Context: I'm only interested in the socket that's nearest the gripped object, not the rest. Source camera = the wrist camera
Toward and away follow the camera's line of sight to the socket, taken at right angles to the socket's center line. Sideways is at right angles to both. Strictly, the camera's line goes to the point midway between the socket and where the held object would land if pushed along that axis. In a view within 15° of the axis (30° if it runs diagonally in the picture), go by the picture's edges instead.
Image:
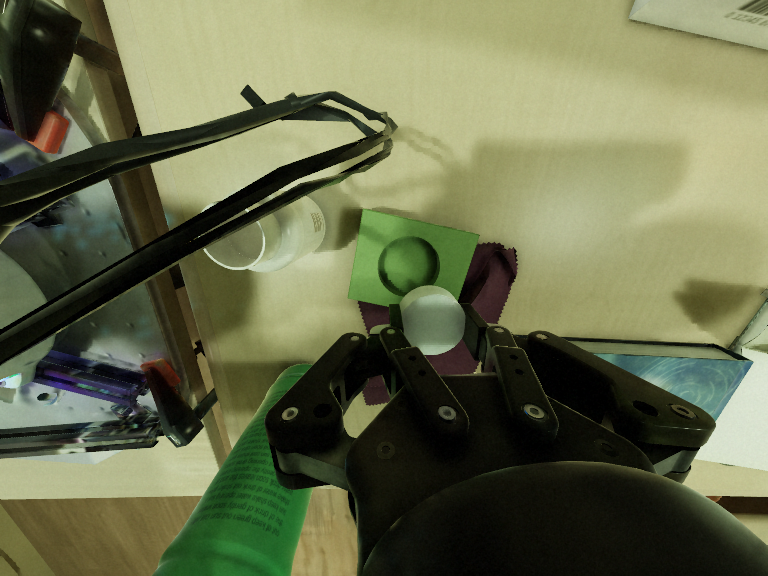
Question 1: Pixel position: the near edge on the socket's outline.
x=398, y=238
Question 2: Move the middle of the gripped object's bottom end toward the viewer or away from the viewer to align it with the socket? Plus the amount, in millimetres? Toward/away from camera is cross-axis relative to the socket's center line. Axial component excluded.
31.7 mm toward
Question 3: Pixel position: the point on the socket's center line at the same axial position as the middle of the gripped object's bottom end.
x=411, y=275
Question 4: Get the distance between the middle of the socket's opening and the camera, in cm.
18.5 cm
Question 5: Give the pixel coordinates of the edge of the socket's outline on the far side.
x=418, y=295
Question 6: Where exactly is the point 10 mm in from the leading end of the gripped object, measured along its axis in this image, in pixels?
x=430, y=320
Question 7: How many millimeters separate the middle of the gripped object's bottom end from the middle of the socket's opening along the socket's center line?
Can't tell exactly when looking along the axis: probably 18 to 38 mm. A look from the side would settle it.
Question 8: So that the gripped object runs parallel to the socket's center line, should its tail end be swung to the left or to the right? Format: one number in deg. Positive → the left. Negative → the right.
+1
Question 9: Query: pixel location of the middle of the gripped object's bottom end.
x=427, y=314
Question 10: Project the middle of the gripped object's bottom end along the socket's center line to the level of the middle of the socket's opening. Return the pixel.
x=423, y=302
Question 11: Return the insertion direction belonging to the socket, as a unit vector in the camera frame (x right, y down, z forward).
[0.02, -0.32, 0.95]
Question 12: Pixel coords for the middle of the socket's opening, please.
x=408, y=267
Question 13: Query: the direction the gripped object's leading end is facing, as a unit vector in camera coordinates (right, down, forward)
[0.00, -0.32, 0.95]
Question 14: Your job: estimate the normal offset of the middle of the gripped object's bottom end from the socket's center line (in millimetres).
31.7
